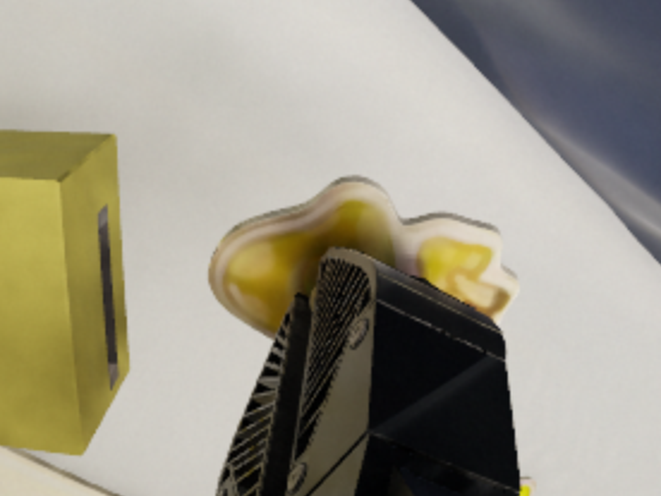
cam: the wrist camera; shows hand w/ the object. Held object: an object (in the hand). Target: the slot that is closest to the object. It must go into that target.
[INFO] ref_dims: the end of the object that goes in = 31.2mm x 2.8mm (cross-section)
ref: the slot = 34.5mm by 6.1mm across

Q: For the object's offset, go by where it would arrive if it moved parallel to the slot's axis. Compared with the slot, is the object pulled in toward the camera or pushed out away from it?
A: Pushed out

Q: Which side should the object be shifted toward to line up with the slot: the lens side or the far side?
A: the lens side

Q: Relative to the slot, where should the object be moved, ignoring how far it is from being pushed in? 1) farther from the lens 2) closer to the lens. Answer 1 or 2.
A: 2

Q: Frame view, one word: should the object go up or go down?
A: down

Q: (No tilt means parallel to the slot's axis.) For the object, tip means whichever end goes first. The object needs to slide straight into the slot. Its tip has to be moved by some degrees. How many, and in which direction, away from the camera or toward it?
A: 2 degrees, toward the camera.

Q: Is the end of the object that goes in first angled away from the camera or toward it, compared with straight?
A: away
